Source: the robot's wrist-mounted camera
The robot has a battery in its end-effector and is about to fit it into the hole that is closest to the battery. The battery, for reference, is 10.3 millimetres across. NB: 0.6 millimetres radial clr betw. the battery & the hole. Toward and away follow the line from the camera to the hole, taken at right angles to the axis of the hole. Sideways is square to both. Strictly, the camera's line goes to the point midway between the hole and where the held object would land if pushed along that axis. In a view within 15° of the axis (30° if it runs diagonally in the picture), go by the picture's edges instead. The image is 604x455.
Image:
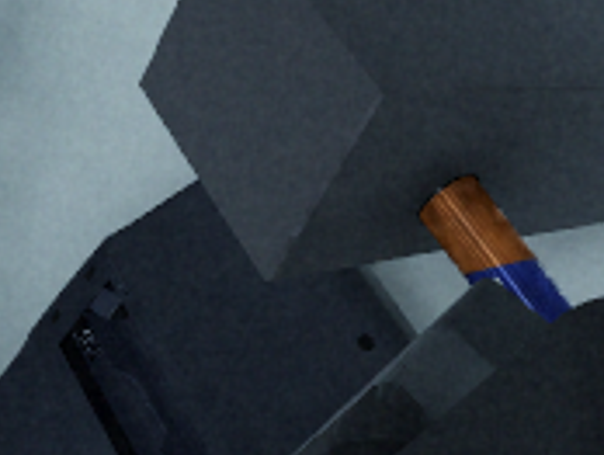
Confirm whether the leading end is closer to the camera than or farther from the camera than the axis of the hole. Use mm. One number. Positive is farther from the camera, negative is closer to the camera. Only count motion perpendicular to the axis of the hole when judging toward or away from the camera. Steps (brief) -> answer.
Leading end at (441,190), hole at (448,200)
Gap along the axis ≈ 0.5 mm
Pushed straight in, it lands at (440,188)
Its miss has a component of 14.9 px closer to the camera
Scale that way ≈ 2.82 px/mm
Offset = 14.9 / 2.82 = 5.3 mm
Answer: -5.3
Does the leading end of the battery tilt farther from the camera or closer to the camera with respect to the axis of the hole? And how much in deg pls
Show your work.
If it were straight, the battery would be seen about 64° from end-on
It's seen about 75° from end-on
Its back end leans 75 - 64 = 11° farther from the camera, so its leading end points closer to the camera
Answer: Closer, 11°
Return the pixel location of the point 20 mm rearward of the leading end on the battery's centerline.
(522,295)
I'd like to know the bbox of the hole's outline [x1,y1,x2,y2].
[417, 174, 479, 226]
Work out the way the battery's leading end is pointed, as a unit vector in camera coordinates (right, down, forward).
[-0.58, -0.78, 0.24]
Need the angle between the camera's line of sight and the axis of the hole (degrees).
65°
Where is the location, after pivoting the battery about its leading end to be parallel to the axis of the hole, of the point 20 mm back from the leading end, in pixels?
(519,290)
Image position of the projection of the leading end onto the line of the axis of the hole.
(450,202)
